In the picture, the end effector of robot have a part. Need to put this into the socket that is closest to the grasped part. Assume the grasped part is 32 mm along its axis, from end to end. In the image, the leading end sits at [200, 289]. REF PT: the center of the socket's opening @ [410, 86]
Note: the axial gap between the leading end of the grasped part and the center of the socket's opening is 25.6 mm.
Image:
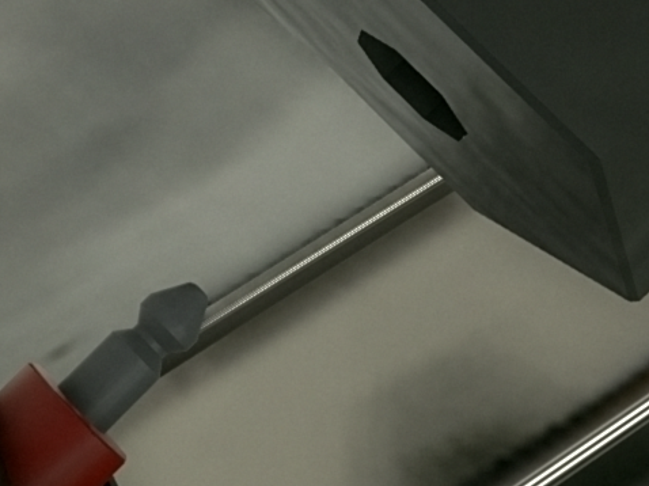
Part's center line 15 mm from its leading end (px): [81, 409]
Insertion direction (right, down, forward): [0.72, -0.69, 0.00]
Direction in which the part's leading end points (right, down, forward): [0.71, -0.69, 0.14]
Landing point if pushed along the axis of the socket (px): [405, 93]
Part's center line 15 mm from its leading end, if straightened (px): [81, 404]

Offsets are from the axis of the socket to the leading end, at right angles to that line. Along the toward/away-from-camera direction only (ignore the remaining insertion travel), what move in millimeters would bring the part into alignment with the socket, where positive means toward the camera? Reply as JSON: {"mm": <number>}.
{"mm": 3.8}

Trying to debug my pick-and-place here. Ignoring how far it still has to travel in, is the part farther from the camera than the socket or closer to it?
Farther

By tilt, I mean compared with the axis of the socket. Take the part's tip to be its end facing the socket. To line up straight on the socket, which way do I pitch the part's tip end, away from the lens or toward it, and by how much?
Toward the lens, 8°

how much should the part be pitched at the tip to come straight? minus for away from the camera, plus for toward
+8°
